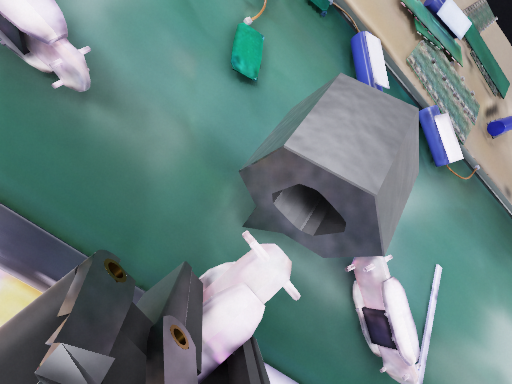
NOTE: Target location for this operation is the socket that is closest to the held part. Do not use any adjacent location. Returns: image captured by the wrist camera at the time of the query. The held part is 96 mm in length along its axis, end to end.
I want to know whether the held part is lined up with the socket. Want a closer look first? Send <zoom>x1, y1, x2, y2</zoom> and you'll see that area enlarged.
<zoom>110, 104, 390, 384</zoom>
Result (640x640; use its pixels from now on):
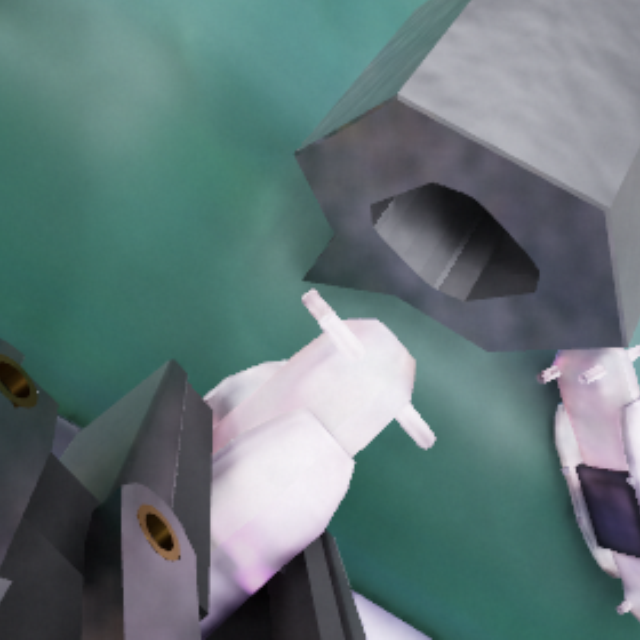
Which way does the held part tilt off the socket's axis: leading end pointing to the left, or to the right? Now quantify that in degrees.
right, 17°
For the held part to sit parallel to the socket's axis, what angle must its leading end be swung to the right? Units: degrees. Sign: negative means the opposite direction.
-17
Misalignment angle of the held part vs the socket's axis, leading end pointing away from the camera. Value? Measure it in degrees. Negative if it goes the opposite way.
-20
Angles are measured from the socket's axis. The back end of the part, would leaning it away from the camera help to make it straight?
No
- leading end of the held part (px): (395, 339)
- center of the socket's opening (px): (449, 247)
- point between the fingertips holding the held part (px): (208, 496)
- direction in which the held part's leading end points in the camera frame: [0.77, -0.63, 0.11]
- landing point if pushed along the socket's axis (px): (452, 247)
